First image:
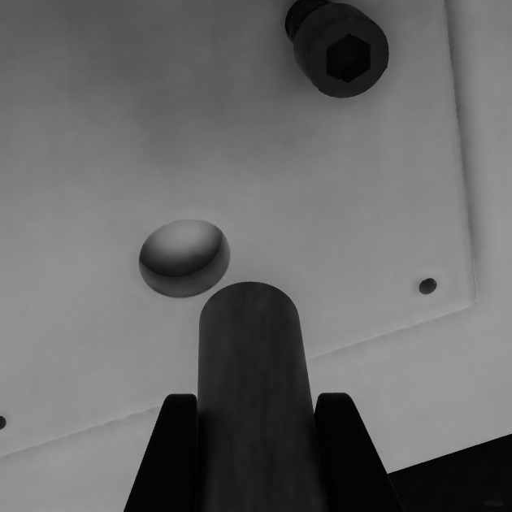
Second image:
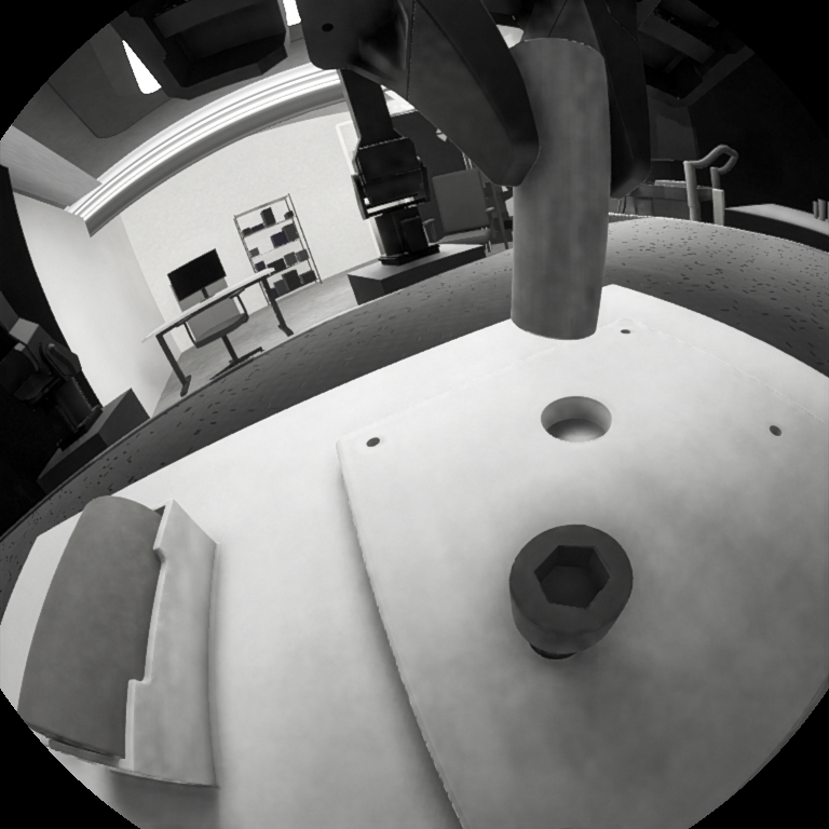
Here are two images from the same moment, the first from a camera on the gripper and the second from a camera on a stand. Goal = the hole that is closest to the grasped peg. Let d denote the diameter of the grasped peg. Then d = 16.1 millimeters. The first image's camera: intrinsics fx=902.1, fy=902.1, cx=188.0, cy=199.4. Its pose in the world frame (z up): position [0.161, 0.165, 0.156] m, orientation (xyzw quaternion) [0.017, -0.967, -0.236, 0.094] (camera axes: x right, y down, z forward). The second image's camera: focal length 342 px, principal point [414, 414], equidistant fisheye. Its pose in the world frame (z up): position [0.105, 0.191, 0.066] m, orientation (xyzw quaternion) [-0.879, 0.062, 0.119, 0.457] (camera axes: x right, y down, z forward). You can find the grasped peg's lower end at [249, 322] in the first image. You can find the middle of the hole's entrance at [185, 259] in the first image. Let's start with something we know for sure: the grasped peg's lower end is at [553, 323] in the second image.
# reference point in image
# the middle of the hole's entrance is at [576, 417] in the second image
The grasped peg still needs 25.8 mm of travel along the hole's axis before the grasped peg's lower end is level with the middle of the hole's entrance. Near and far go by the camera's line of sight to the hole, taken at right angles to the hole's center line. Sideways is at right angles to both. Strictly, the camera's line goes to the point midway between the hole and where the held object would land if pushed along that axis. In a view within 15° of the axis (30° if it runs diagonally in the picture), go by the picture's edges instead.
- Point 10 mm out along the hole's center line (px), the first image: [194, 288]
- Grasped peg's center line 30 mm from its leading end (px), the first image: [257, 451]
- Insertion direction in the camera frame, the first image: [-0.17, -0.46, 0.87]
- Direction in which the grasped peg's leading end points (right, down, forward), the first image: [0.02, -0.44, 0.90]
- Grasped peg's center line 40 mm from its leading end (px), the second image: [558, 102]
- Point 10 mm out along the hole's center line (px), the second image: [576, 380]
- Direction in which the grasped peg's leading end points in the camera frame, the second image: [0.07, 0.81, 0.58]
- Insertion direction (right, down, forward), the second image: [0.27, 0.79, 0.55]
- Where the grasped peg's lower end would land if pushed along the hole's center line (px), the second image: [558, 431]
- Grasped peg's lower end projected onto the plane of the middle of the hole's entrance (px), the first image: [217, 242]
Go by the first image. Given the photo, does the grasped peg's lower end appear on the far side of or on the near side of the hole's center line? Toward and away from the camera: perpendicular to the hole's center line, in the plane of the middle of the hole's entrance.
Near side
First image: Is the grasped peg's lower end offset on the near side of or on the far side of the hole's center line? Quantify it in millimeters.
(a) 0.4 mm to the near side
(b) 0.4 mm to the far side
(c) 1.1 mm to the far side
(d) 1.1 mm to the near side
d
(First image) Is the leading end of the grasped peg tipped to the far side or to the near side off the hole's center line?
Far side
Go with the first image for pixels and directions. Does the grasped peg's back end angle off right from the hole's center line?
No
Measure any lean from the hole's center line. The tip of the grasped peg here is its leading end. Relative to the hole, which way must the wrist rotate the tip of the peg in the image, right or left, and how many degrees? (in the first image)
Left, 10.3 degrees
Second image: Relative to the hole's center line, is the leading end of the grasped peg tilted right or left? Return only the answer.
Left
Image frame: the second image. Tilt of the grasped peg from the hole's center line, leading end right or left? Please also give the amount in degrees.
Left, 10.8 deg
